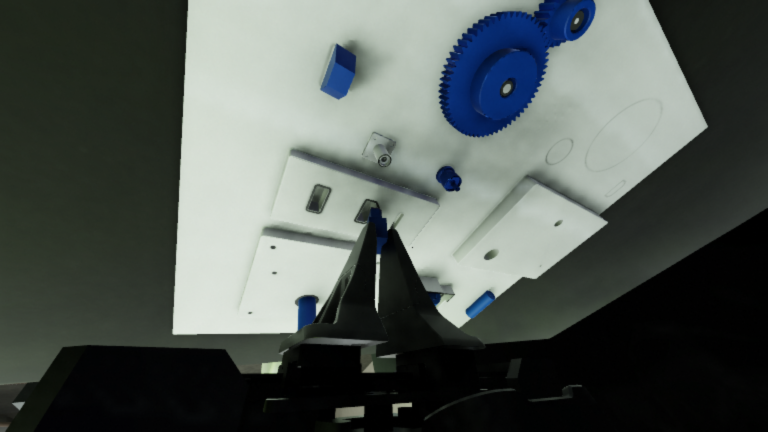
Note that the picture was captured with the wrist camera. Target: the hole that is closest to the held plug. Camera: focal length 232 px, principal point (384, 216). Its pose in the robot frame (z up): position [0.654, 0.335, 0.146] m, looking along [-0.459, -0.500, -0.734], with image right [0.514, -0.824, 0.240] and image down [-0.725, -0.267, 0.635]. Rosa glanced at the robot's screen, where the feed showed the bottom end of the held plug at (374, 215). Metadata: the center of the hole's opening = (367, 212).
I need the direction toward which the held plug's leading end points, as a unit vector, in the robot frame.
[0.25, -0.06, -0.97]

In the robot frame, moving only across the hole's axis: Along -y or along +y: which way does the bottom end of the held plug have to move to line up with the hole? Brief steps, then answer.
Move right ≈ -4.0 mm, along [0.68, -0.73, 0.00]
Move farther from the camera ≈ -0.6 mm, along [-0.73, -0.68, 0.00]
y: -4.0 × -0.73 + -0.6 × -0.68 = 3.3 mm
Answer: +y

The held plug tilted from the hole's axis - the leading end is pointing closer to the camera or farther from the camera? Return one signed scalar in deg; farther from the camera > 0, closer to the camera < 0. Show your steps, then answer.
If it were straight, the held plug would be seen about 42° from end-on
It's seen about 51° from end-on
Its tail end leans 51 - 42 = 9° farther from the camera, so its leading end points closer to the camera
Answer: -9

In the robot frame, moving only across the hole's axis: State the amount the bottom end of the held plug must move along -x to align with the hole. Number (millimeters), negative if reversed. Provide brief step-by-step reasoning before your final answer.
Move right ≈ -4.0 mm, along [0.68, -0.73, 0.00]
Move farther from the camera ≈ -0.6 mm, along [-0.73, -0.68, 0.00]
x: -4.0 × 0.68 + -0.6 × -0.73 = -2.3 mm
Answer: 2.3

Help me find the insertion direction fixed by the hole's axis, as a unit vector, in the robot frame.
[0.00, 0.00, -1.00]

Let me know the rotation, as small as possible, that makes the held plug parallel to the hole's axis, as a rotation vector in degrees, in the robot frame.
[3, 15, 0]
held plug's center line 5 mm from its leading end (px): (374, 220)
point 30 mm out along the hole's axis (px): (376, 241)
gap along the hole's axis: 4.5 mm
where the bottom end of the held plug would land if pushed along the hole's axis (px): (373, 211)
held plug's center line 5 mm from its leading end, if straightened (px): (375, 219)
